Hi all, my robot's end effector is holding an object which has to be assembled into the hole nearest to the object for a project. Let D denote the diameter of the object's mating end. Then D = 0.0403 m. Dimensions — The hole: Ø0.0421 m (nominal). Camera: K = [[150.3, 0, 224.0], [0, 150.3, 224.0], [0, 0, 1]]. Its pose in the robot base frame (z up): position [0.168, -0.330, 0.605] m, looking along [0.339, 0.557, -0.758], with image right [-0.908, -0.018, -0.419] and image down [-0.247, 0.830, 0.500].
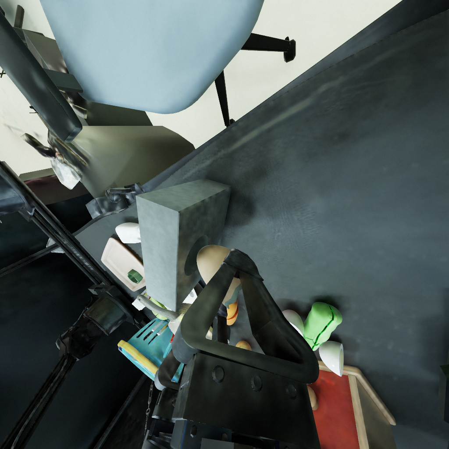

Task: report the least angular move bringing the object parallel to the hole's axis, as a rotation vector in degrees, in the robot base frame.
[-1, -10, 12]
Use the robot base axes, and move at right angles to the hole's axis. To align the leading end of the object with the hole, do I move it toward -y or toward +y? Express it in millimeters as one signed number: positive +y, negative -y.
7.1
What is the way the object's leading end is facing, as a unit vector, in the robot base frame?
[0.94, -0.30, -0.17]
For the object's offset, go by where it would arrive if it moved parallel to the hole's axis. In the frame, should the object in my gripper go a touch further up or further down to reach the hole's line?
down
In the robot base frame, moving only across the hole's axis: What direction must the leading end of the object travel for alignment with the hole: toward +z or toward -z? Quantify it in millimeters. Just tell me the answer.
1.1 mm +z
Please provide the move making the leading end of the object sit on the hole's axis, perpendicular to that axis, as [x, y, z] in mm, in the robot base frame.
[0.8, 7.1, 1.1]
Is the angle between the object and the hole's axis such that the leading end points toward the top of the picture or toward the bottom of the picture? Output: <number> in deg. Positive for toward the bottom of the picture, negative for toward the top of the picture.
-15
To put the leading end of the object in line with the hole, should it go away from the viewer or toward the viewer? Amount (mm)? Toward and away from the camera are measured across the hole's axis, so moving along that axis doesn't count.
Can't tell exactly from this view: somewhere between 1.0 mm toward and 11.0 mm away. A closer look or another angle would help.
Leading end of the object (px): (200, 250)
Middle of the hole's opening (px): (197, 255)
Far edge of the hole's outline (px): (203, 257)
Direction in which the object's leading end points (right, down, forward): [-0.77, -0.57, 0.28]
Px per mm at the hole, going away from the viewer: 0.4
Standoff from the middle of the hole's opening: 2.3 mm
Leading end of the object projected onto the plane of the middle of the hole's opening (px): (198, 249)
